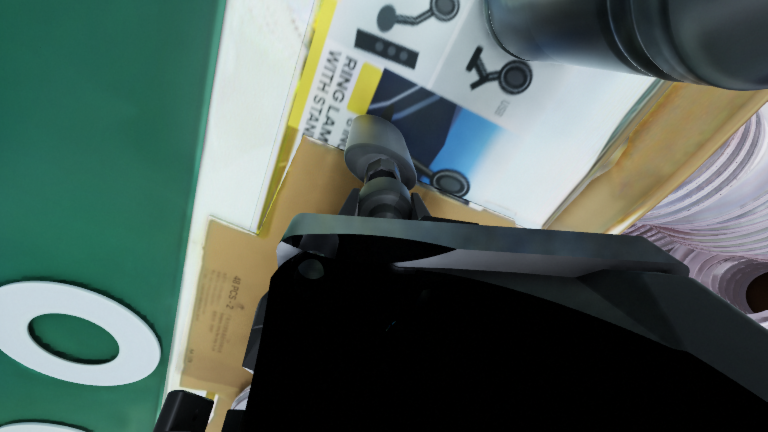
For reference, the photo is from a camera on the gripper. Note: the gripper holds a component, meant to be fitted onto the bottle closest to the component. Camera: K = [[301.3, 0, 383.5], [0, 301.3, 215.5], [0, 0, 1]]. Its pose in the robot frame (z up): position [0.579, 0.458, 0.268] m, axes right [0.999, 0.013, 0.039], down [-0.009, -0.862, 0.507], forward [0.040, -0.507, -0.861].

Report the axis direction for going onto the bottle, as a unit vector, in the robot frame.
[0.00, 0.00, -1.00]
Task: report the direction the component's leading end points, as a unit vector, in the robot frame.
[0.03, 0.00, -1.00]
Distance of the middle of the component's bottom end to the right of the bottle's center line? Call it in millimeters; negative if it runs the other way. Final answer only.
0
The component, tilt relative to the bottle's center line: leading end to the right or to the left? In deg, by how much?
right, 2 degrees
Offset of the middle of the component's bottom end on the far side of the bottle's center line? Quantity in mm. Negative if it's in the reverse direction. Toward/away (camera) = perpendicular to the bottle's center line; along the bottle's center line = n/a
-2
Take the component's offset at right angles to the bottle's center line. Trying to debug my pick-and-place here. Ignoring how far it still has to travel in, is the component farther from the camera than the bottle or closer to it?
Closer
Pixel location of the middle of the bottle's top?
x=382, y=183
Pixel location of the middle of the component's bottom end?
x=384, y=200
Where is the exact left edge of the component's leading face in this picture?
x=358, y=202
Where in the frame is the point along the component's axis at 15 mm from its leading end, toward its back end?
x=384, y=215
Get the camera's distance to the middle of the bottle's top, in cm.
17.3 cm
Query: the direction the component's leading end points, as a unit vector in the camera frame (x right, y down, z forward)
[-0.01, -0.51, 0.86]
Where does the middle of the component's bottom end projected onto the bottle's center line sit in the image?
x=384, y=203
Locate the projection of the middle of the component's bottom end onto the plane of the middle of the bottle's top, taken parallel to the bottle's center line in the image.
x=382, y=181
